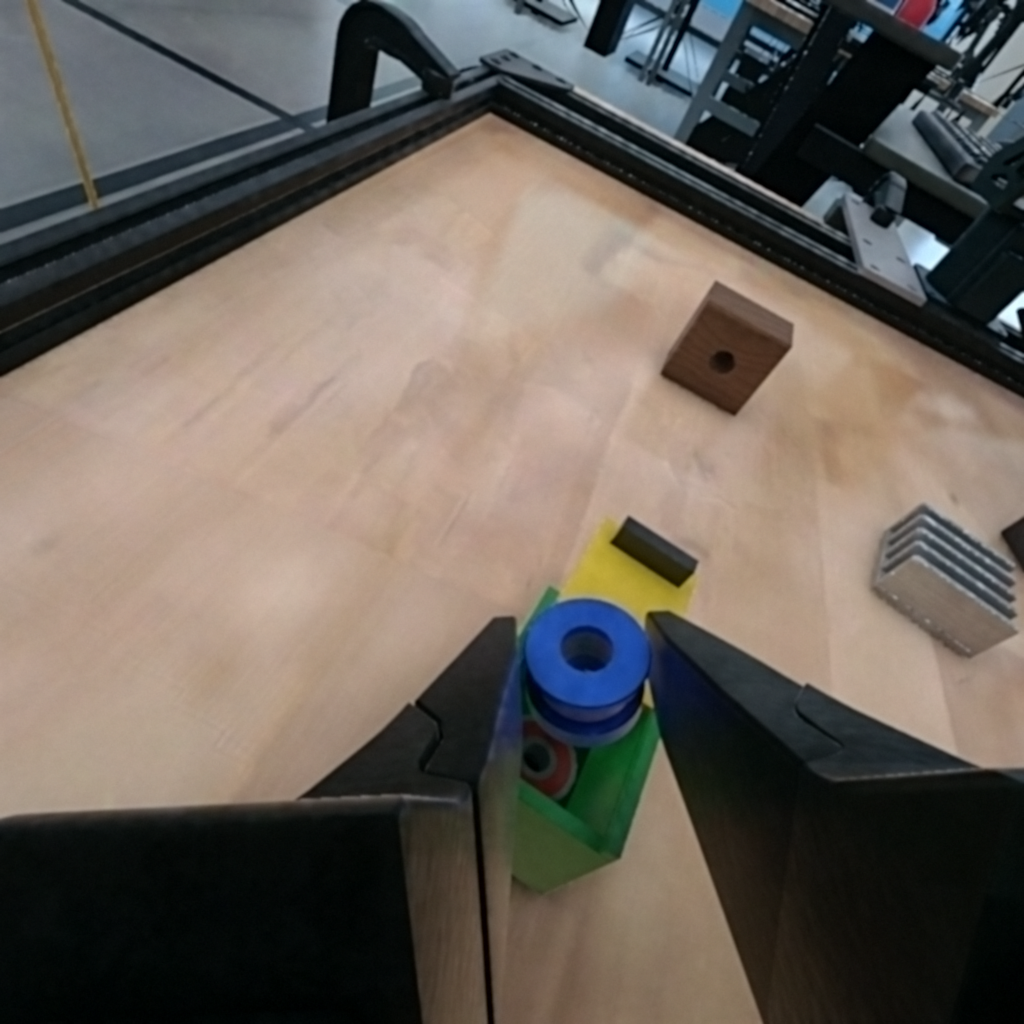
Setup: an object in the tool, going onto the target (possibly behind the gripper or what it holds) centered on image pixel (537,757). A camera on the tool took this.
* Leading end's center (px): (584, 691)
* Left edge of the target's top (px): (494, 751)
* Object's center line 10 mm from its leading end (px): (586, 661)
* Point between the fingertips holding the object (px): (579, 639)
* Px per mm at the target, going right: 4.4
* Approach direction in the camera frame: [-0.34, 0.62, 0.71]
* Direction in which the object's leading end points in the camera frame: [0.05, 0.69, 0.72]
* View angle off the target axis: 29°
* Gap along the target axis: 32 mm
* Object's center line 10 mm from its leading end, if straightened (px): (610, 666)
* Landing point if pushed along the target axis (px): (519, 753)
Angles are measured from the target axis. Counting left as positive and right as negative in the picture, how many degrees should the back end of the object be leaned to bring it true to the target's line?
-23°
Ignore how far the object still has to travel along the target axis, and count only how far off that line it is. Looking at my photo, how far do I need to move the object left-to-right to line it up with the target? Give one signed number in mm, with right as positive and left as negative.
+4 mm
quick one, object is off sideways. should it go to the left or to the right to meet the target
to the right
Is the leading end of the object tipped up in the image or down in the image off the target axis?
Down
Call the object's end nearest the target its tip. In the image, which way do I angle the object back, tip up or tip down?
Tip up
